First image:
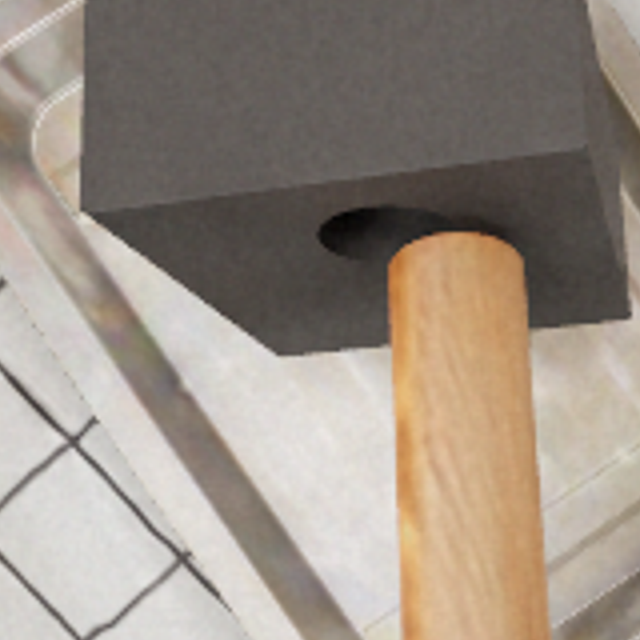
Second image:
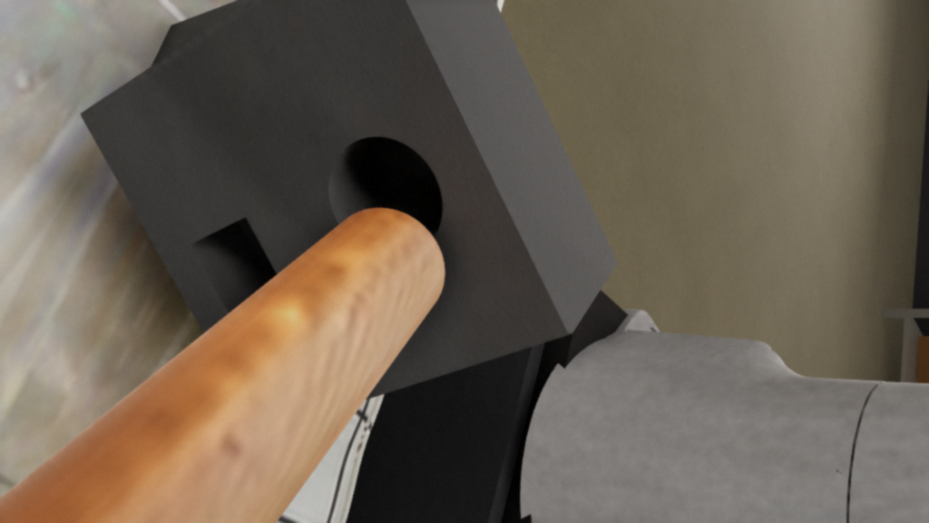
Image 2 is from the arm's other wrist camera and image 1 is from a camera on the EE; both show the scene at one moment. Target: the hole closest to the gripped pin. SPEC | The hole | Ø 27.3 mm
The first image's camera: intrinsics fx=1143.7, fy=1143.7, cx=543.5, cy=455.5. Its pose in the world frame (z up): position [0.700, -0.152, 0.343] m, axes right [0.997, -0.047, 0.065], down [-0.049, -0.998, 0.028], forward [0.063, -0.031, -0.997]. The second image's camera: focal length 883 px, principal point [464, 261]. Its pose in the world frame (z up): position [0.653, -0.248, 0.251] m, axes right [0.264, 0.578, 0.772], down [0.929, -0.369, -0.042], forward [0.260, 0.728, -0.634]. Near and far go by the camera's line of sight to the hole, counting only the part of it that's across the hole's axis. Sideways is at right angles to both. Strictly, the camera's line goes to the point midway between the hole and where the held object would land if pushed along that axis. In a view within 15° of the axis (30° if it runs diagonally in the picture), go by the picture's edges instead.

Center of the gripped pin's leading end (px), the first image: [456, 265]
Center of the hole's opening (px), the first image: [388, 235]
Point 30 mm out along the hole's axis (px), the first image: [394, 384]
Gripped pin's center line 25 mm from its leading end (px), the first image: [462, 382]
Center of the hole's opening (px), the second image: [384, 199]
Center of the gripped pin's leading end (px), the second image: [387, 265]
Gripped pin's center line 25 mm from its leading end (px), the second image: [344, 309]
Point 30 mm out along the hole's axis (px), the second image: [311, 245]
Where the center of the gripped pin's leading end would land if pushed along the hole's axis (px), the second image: [400, 254]
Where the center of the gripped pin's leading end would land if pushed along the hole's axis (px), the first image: [454, 233]

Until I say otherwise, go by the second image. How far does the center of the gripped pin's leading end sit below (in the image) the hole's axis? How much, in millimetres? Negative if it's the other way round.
+11.8

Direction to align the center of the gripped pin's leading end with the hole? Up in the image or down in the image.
Up

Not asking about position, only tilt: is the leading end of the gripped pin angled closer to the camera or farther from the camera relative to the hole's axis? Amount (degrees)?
8° farther

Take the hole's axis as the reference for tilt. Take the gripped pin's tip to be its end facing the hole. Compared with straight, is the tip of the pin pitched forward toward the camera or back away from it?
The tip is pitched back away from the camera.
